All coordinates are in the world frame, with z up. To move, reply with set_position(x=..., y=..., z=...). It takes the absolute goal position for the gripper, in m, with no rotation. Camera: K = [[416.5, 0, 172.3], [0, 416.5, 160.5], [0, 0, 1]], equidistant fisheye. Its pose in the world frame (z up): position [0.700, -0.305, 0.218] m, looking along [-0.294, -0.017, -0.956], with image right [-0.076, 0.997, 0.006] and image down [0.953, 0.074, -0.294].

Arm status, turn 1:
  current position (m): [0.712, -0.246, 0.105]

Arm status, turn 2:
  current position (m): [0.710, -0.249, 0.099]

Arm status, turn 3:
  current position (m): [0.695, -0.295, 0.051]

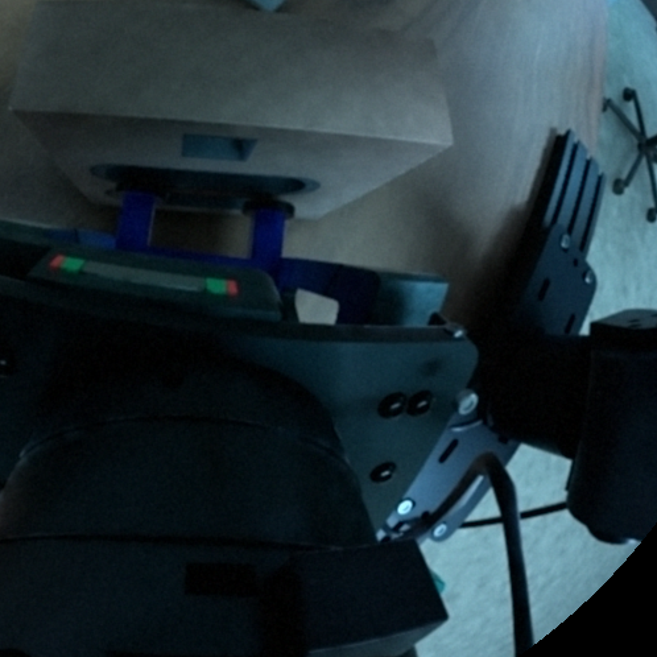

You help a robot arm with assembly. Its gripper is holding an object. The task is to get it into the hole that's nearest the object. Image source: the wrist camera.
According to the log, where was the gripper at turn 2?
[0.710, -0.249, 0.099]
